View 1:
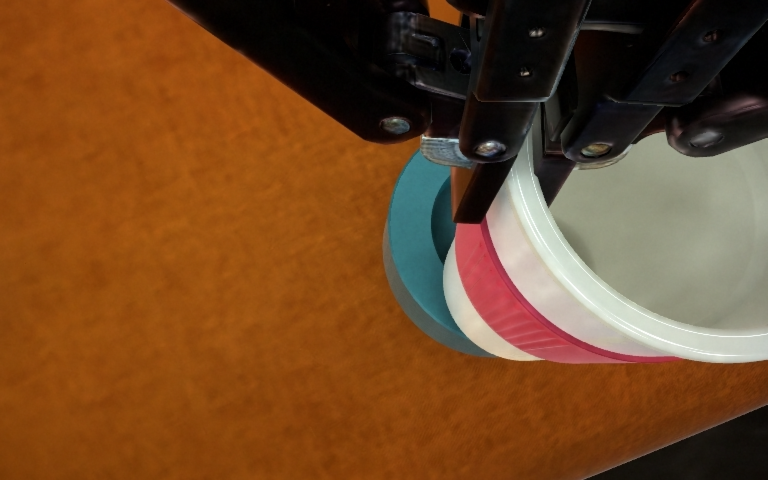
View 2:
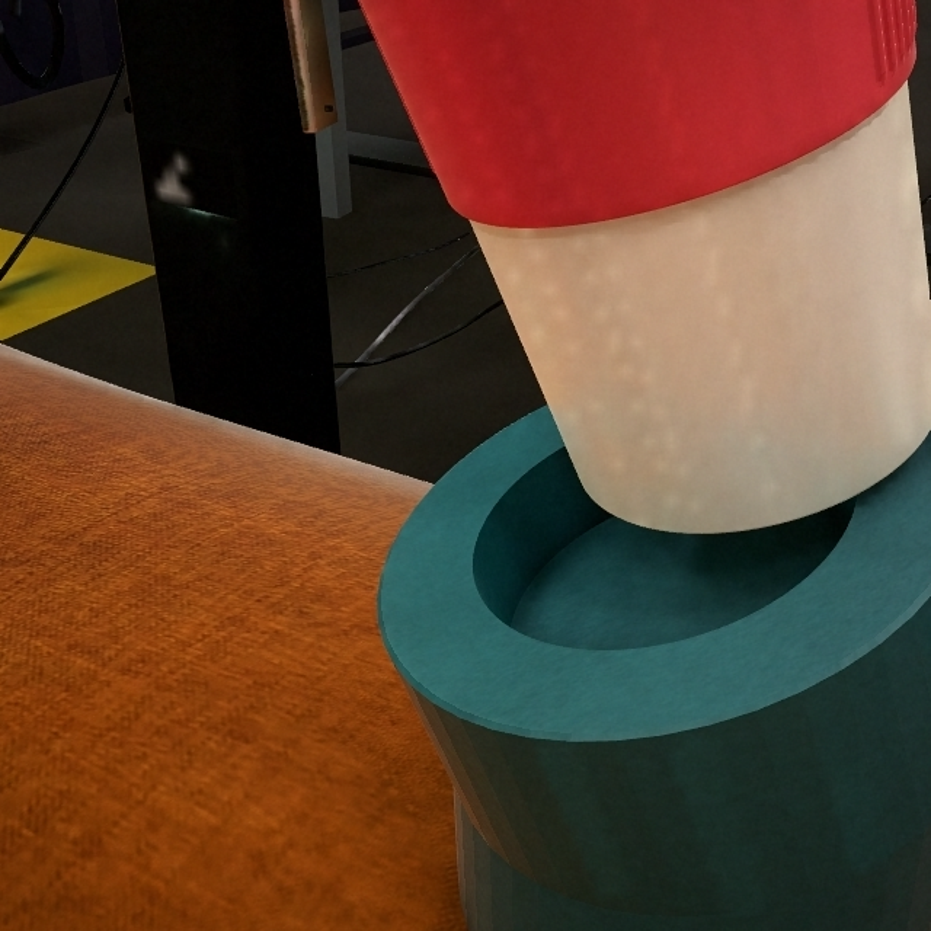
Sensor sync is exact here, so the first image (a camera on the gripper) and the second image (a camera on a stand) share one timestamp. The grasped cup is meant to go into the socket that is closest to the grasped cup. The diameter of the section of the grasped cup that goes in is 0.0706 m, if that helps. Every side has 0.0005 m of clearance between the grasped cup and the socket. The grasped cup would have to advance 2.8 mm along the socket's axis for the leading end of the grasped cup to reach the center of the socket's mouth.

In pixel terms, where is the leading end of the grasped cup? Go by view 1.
[519, 282]
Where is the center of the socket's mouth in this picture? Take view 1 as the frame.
[509, 226]
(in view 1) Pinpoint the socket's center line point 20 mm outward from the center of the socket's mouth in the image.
[520, 213]
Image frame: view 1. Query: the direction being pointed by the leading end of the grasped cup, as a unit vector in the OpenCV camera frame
[-0.06, 0.24, 0.97]
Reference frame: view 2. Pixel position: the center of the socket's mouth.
[657, 513]
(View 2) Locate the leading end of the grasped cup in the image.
[751, 424]
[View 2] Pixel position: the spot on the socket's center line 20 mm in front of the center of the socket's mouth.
[627, 425]
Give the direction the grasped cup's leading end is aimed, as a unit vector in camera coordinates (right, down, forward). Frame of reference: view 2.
[0.32, 0.81, 0.50]
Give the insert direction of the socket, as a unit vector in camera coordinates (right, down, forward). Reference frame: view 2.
[0.33, 0.80, 0.50]
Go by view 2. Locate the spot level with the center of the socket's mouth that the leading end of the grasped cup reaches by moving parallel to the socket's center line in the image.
[755, 435]
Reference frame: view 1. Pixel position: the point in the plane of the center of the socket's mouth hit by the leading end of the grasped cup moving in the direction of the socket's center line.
[517, 283]
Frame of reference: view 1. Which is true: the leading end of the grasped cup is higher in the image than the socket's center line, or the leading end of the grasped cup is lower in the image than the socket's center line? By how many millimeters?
lower, 27 mm
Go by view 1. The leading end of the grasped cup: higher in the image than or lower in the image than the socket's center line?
lower
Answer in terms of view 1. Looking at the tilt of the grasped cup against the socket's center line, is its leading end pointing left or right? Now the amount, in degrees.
0 degrees
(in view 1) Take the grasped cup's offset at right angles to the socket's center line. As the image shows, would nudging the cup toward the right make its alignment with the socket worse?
Yes
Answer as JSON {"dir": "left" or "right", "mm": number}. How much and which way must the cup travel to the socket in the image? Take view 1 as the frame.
{"dir": "left", "mm": 3}
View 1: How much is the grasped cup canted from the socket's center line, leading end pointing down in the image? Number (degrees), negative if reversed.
-1
